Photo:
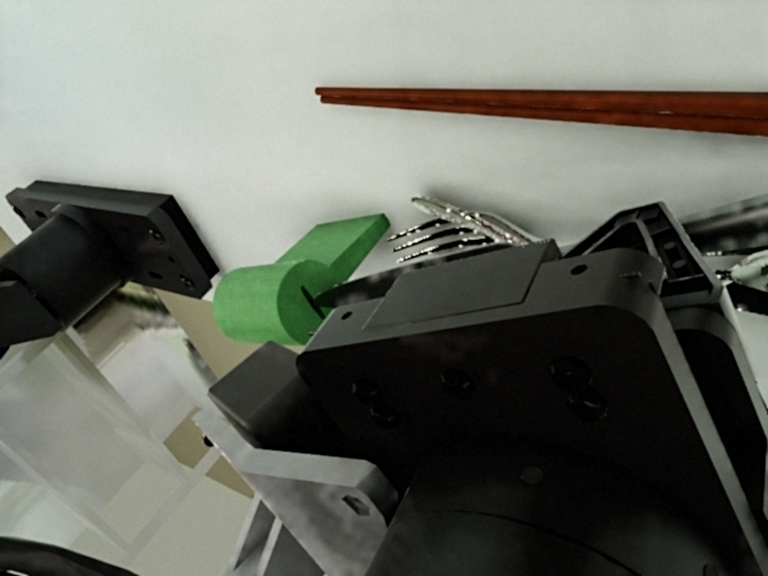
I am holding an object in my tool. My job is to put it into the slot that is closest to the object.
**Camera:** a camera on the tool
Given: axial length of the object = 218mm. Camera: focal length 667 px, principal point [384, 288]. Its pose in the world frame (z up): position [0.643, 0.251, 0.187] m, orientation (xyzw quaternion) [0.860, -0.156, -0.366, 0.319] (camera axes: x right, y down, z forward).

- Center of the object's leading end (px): [313, 303]
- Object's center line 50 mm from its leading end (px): [405, 285]
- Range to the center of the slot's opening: 28.1 cm
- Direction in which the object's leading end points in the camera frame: [-0.74, 0.15, 0.65]
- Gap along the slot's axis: 0.0030 m
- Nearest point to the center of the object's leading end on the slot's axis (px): [317, 302]
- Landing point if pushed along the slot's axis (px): [309, 303]

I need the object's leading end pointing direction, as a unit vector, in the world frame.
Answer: [-0.99, -0.02, 0.15]

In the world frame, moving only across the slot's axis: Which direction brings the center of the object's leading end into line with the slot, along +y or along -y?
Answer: -y

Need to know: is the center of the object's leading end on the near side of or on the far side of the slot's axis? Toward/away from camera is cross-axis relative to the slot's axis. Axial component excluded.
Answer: Near side

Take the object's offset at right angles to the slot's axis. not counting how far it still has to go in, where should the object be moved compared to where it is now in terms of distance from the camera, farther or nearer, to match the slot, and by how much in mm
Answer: farther, 1.9 mm

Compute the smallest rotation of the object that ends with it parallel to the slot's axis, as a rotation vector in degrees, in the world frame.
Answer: [0, -9, -1]

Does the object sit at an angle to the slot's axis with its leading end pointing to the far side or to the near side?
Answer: Near side

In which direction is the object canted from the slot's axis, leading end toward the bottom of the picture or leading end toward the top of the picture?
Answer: Down

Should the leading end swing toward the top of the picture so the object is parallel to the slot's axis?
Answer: Yes

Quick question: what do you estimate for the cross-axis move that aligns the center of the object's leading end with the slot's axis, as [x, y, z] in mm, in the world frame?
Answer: [0.0, -1.1, -1.6]
